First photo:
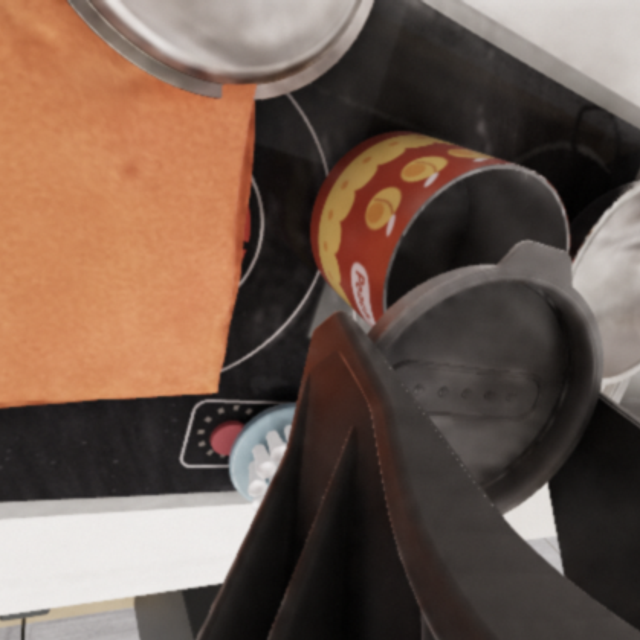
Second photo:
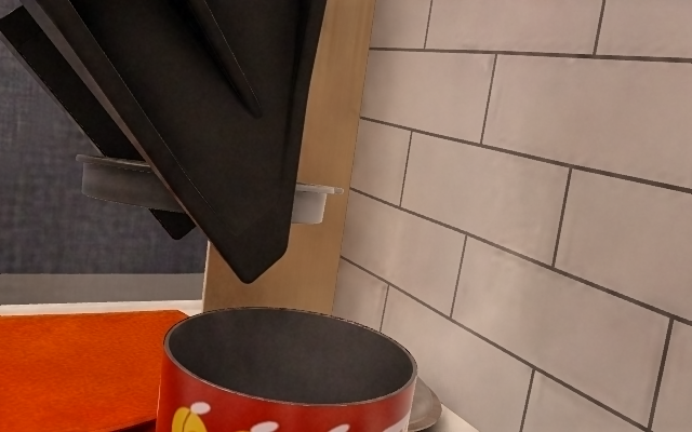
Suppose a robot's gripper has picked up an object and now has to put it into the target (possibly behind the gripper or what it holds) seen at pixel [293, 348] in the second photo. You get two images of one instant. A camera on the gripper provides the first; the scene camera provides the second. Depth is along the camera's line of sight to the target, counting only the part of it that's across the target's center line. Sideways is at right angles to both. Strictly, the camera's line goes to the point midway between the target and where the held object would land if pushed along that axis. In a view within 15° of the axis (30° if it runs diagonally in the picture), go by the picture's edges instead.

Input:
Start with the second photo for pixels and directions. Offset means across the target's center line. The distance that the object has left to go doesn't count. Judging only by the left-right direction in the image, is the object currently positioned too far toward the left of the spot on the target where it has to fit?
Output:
Yes

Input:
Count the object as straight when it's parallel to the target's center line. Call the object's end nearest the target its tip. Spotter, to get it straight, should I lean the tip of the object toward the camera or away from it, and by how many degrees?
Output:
Away from the camera, 7°

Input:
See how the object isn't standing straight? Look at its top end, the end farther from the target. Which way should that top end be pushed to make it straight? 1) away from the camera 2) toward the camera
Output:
2

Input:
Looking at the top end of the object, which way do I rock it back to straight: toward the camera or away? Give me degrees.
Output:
Toward the camera, 7°

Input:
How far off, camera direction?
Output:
11.7 mm too far from the camera.
